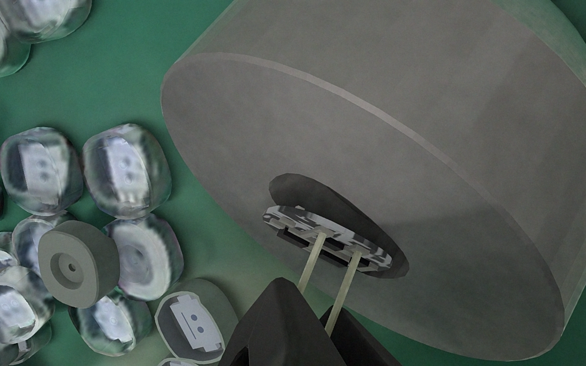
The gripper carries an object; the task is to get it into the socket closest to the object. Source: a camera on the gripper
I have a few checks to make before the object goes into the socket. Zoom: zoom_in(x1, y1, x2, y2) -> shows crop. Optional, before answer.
zoom_in(240, 116, 490, 366)
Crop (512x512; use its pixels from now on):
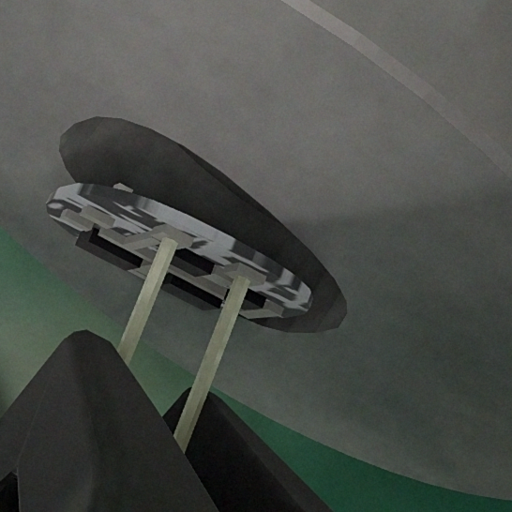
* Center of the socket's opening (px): (197, 230)
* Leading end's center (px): (184, 235)
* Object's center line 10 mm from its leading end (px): (144, 333)
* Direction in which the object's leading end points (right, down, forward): [0.38, -0.87, 0.31]
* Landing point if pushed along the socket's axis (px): (194, 220)
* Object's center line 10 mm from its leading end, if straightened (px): (125, 320)

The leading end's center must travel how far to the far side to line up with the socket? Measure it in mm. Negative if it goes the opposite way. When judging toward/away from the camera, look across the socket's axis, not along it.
2

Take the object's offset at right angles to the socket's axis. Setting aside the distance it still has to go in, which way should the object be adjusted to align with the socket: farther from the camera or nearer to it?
Farther

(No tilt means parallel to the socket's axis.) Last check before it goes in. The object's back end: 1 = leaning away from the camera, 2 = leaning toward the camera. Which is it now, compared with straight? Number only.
1

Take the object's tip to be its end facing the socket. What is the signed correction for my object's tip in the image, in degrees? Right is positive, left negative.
12°

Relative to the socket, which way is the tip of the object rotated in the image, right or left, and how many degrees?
Left, 12 degrees
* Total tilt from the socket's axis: 13°
